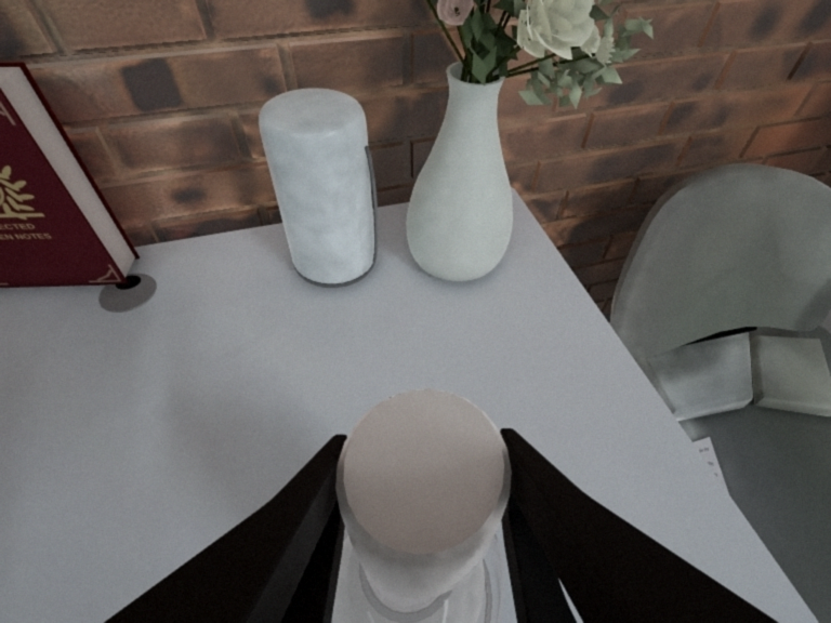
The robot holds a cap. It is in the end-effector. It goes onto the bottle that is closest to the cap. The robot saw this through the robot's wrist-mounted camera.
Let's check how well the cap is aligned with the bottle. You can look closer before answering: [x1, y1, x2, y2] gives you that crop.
[290, 363, 550, 623]
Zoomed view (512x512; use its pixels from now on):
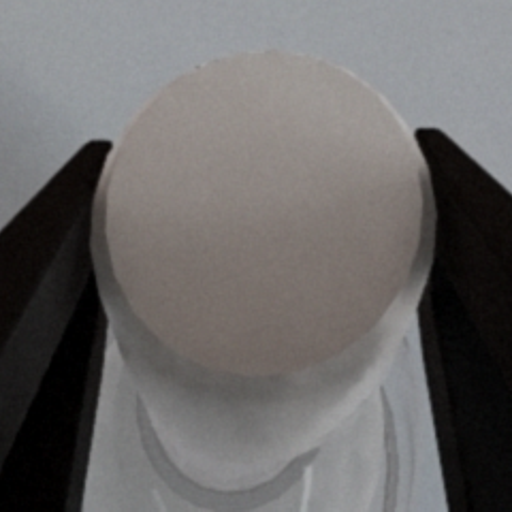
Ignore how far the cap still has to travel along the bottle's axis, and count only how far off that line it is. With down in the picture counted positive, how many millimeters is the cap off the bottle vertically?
3.8 mm
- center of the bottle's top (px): (235, 350)
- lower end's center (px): (260, 289)
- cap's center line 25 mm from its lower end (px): (263, 214)
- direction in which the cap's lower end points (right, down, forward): [0.00, 0.65, 0.76]
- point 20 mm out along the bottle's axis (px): (236, 314)
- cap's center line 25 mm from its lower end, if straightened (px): (267, 214)
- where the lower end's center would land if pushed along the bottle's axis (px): (253, 376)
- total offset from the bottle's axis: 4.8 mm
